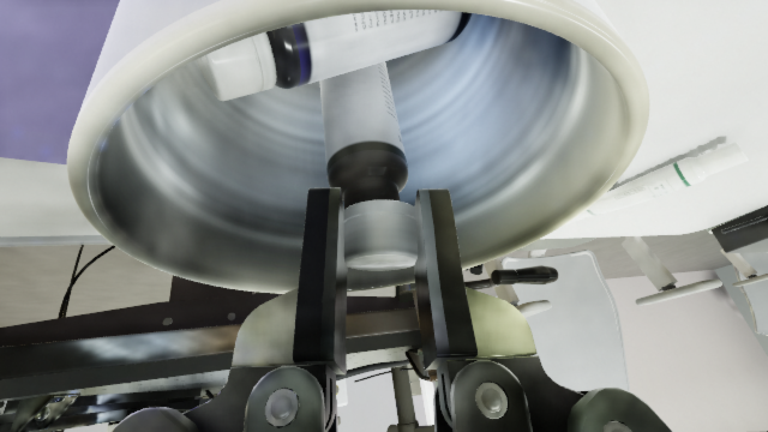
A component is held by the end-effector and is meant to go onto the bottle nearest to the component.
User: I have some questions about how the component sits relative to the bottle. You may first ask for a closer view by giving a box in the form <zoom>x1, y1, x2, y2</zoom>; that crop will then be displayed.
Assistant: <zoom>340, 170, 460, 290</zoom>
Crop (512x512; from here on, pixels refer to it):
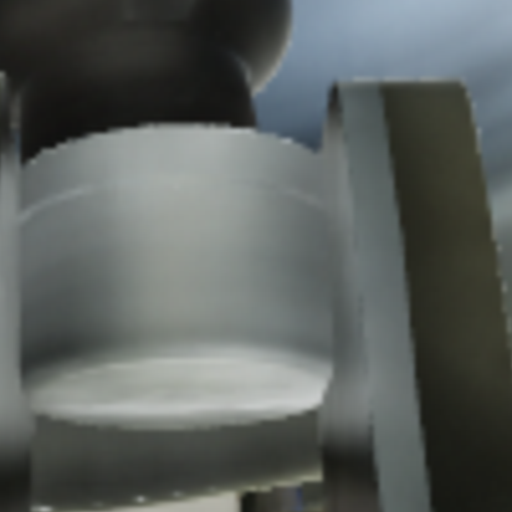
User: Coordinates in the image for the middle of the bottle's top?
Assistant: [142, 159]
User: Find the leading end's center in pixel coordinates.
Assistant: [174, 190]
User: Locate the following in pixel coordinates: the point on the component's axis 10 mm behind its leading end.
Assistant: [178, 340]
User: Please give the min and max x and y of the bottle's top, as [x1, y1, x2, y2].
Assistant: [21, 95, 259, 213]
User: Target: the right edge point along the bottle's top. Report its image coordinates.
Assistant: [261, 141]
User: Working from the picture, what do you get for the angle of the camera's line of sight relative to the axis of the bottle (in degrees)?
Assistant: 62.0
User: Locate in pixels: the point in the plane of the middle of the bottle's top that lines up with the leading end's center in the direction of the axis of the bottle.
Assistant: [166, 143]
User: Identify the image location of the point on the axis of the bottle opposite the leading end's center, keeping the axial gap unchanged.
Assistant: [148, 206]
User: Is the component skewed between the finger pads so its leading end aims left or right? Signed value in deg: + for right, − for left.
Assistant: 0.2
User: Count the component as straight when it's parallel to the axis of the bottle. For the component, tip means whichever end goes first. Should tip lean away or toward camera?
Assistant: away
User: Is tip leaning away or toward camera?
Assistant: toward
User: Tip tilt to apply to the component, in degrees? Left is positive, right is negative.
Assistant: +6.7°
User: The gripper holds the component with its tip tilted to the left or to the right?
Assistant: The tip is tilted to the right.
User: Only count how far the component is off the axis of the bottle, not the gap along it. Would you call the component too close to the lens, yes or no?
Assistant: Yes
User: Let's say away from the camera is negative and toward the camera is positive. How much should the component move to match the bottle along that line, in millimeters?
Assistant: -1.7 mm
